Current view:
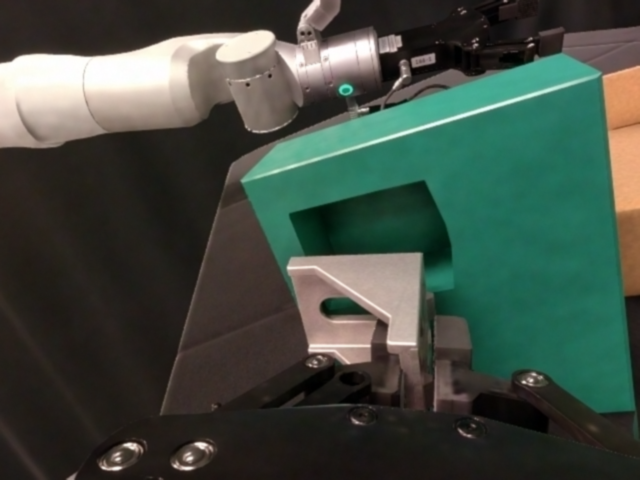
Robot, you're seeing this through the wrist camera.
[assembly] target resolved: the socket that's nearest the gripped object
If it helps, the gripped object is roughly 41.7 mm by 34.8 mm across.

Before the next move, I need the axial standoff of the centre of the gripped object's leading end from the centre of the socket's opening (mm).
0.5 mm
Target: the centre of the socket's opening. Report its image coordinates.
(374, 250)
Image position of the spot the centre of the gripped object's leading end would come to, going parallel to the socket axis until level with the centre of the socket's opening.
(365, 296)
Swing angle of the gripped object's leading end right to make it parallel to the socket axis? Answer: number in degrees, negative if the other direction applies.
0
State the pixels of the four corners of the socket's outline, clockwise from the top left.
(287, 213), (432, 176), (462, 287), (328, 310)
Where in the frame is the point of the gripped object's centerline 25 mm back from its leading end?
(352, 352)
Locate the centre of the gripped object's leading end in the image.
(365, 297)
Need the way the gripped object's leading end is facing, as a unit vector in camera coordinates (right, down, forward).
[0.22, -0.48, 0.85]
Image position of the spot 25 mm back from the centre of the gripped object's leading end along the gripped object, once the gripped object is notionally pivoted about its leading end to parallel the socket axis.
(352, 352)
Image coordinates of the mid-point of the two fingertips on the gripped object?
(421, 344)
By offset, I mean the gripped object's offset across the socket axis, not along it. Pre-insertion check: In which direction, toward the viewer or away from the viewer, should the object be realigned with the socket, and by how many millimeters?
Toward the viewer, 17.1 mm
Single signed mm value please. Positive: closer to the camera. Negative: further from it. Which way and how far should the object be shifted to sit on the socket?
17.1
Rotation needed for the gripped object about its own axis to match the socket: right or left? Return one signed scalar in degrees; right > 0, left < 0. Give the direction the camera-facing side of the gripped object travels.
-9
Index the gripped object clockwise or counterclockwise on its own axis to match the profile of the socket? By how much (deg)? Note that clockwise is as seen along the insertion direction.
Counterclockwise, 9°
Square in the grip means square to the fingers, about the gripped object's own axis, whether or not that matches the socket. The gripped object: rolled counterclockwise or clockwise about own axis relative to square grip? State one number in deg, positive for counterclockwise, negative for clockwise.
+5
